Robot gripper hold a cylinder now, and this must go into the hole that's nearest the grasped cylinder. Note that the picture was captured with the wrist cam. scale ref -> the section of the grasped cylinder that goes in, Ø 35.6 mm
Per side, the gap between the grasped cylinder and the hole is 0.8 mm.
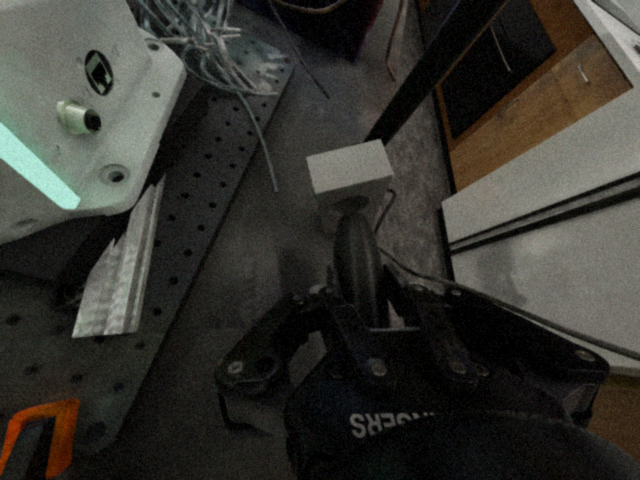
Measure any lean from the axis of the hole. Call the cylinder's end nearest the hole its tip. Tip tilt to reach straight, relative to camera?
6° toward the camera.

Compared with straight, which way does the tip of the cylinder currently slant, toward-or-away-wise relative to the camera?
Away from the camera

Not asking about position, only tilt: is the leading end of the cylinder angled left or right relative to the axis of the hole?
right

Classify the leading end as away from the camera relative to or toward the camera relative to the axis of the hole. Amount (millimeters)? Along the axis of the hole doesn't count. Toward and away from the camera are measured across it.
Can't tell exactly from this view: probably between 9.0 mm toward and 1.0 mm away. A closer look or another angle would help.
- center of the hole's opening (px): [349, 206]
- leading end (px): [352, 218]
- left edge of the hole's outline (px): [329, 212]
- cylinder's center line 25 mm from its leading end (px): [355, 245]
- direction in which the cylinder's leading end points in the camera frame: [-0.04, -0.93, 0.36]
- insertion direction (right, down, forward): [-0.22, -0.93, 0.29]
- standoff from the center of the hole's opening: 11.8 mm
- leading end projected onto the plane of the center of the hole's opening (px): [349, 206]
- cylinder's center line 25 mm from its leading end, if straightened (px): [360, 245]
